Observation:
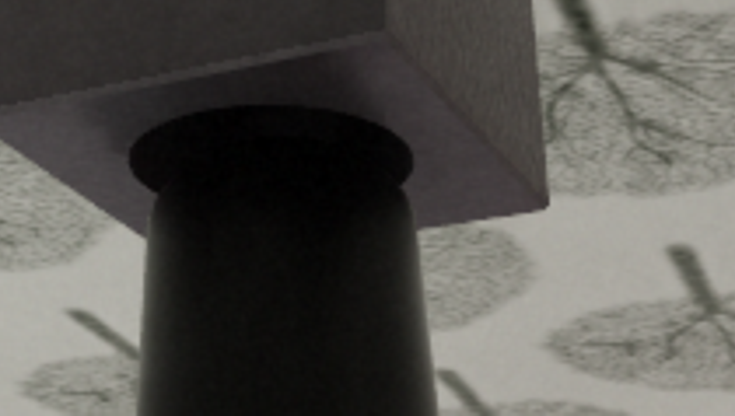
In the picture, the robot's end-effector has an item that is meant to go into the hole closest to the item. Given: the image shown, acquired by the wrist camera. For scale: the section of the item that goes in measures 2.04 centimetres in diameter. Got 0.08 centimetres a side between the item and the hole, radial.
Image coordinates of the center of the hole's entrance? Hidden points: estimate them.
(270,164)
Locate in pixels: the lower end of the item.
(281,238)
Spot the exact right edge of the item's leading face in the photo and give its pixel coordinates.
(417,237)
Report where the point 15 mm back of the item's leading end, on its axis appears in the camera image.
(286,396)
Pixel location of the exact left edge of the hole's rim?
(128,163)
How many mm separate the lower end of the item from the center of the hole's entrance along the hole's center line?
6 mm
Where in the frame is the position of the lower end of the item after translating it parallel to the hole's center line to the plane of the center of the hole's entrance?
(281,163)
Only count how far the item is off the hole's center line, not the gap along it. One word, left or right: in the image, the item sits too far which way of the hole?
right
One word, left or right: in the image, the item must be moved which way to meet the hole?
left
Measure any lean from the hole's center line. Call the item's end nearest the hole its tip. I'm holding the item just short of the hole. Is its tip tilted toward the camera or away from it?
Away from the camera.
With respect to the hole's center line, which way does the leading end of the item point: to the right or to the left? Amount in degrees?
Left, 1°
